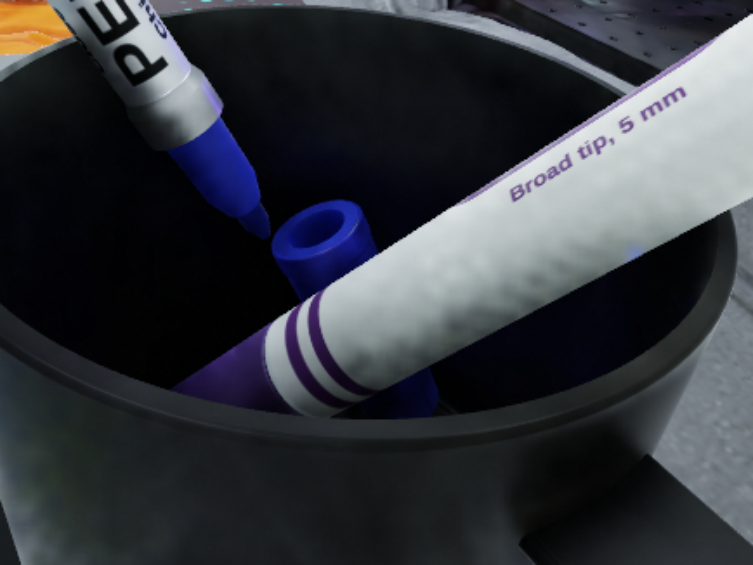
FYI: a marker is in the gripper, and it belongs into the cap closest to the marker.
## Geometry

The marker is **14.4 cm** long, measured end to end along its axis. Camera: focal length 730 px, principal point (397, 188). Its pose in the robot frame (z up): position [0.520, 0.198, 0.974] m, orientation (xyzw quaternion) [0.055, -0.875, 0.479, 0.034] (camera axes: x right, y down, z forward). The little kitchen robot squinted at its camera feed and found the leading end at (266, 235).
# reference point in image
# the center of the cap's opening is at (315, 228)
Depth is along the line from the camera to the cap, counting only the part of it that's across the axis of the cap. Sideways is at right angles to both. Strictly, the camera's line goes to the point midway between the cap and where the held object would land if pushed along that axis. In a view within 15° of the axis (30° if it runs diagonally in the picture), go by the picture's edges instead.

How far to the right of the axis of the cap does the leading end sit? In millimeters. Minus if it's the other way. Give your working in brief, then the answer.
Leading end at (266, 235), cap at (315, 228)
Gap along the axis ≈ 3.3 mm
Pushed straight in, it lands at (275, 251)
Its miss has a component of 46.7 px to the left
Scale that way ≈ 6.31 px/mm
Offset = 46.7 / 6.31 = 7.4 mm
Final answer: -7.4

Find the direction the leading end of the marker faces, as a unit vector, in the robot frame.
[-0.47, -0.14, -0.87]

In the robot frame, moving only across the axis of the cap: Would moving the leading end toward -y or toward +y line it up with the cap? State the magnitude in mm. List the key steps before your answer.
Move to the right ≈ 7.4 mm, along [-0.81, -0.43, 0.40]
Move further from the camera ≈ 0.8 mm, along [0.39, -0.90, -0.19]
y: 7.4 × -0.43 + 0.8 × -0.9 = -3.9 mm
Final answer: -y, 3.9 mm

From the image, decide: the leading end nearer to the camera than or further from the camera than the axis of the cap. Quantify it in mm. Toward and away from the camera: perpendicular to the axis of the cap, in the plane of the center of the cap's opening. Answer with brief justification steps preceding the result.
Leading end at (266, 235), cap at (315, 228)
Gap along the axis ≈ 3.3 mm
Pushed straight in, it lands at (275, 251)
Its miss has a component of 2.4 px nearer to the camera
Scale that way ≈ 3.06 px/mm
Offset = 2.4 / 3.06 = 0.8 mm
Final answer: Nearer, 0.8 mm

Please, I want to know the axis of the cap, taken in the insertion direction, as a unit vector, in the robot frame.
[-0.44, 0.00, -0.90]

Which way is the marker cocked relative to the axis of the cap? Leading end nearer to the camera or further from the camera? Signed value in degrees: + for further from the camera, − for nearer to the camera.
6

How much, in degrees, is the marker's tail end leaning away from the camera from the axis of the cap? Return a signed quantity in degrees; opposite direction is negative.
-6

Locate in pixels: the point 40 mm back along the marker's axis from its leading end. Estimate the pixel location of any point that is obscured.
(111, 18)

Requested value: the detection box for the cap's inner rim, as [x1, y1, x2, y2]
[288, 210, 342, 247]

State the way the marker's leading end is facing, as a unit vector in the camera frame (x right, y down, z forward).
[0.38, 0.72, 0.59]
